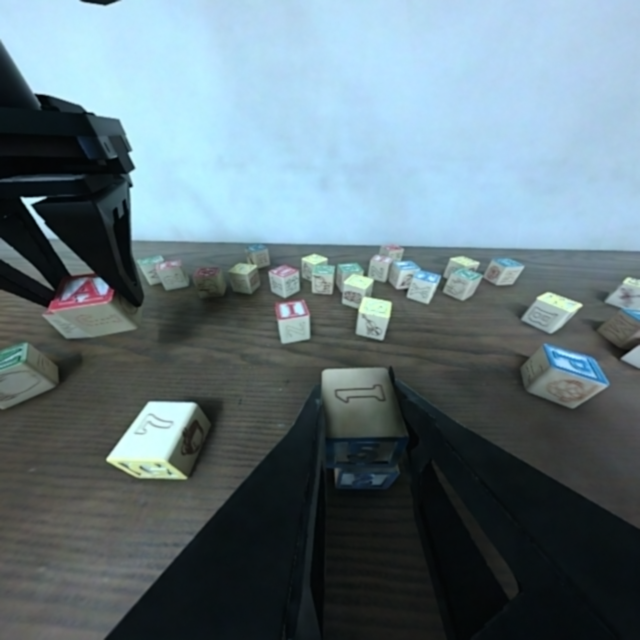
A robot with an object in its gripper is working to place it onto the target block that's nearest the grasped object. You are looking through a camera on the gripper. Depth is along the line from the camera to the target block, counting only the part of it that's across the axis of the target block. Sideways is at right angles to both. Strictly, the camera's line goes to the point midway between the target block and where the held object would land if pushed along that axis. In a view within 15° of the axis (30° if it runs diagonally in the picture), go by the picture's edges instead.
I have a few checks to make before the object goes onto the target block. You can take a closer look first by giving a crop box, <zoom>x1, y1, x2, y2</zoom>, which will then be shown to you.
<zoom>270, 380, 420, 530</zoom>
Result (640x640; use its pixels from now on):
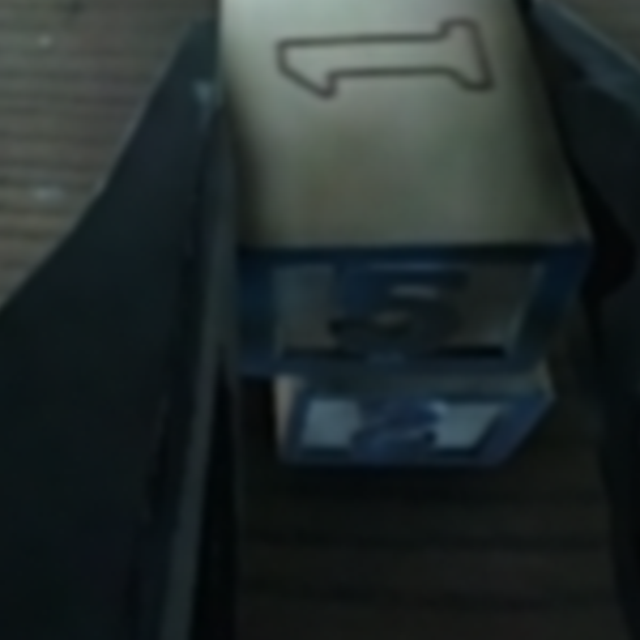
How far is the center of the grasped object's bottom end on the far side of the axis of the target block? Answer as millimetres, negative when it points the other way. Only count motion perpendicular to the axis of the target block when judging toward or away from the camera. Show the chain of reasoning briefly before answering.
Bottom at (366, 221), target block at (403, 246)
Gap along the axis ≈ 11.2 mm
Pushed straight on, it lands at (355, 262)
Its miss has a component of 36.3 px nearer to the camera
Scale that way ≈ 8.21 px/mm
Offset = 36.3 / 8.21 = 4.4 mm
Answer: -4.4
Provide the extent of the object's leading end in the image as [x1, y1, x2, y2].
[236, 96, 536, 379]
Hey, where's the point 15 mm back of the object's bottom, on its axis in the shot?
(373, 155)
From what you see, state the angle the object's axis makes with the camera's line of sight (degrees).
24°
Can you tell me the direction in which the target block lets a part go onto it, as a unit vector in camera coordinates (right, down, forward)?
[-0.01, 0.79, 0.62]
